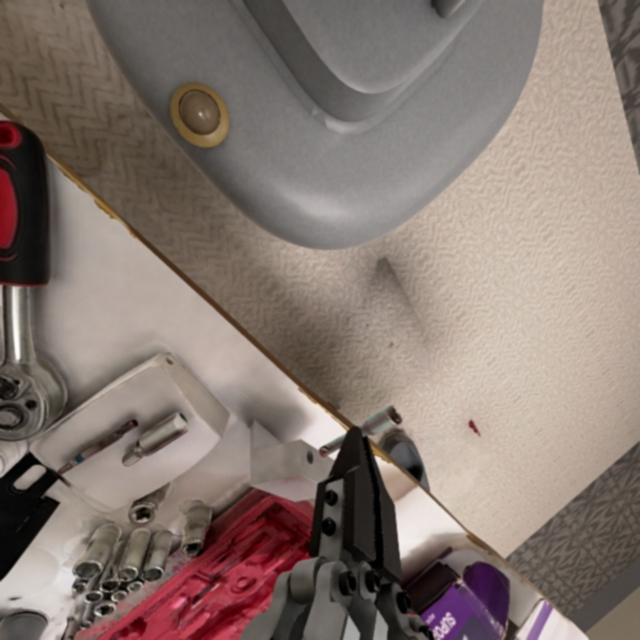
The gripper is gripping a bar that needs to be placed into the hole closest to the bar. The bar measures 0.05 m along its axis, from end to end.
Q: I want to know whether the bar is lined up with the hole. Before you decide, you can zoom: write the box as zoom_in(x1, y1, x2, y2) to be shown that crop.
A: zoom_in(270, 400, 370, 500)
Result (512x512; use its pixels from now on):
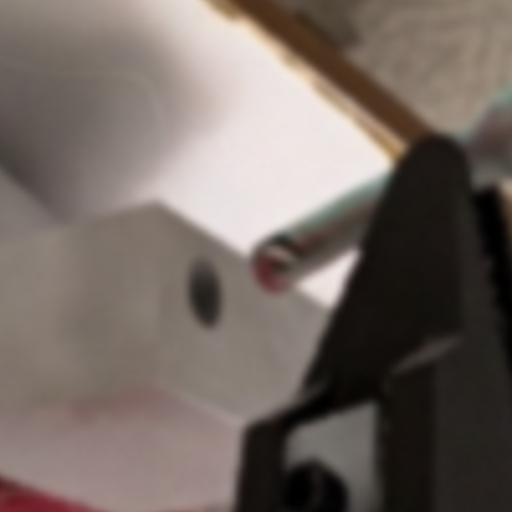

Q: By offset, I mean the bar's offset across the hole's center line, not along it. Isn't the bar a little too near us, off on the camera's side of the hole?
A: No

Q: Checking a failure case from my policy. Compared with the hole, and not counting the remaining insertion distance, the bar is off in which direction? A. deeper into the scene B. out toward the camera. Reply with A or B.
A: A

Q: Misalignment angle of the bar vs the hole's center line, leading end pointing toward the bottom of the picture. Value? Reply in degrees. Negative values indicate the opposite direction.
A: 11

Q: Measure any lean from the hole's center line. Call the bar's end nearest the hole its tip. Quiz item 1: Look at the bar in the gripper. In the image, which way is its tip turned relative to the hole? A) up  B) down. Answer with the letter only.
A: B
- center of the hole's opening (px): (205,291)
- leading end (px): (262,270)
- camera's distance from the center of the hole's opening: 17.3 cm
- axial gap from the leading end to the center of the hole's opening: 5.5 mm
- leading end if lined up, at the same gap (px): (249,281)
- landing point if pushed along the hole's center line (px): (219,281)
